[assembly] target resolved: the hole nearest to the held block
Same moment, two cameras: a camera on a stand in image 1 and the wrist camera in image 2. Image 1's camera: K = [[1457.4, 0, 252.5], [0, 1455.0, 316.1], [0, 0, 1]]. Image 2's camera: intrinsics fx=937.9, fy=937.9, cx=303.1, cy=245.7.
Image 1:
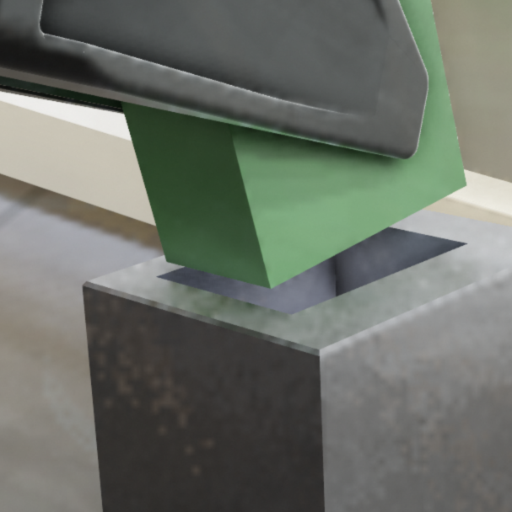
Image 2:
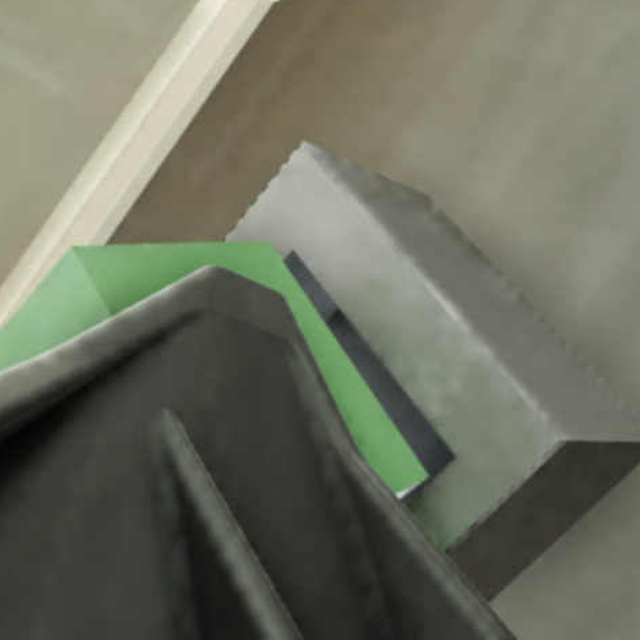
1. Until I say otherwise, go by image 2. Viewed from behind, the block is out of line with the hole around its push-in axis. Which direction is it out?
Clockwise

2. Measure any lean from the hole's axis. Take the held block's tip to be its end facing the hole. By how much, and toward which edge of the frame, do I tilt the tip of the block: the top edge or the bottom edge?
11° toward the bottom edge

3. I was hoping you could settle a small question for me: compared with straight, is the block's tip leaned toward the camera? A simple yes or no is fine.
No
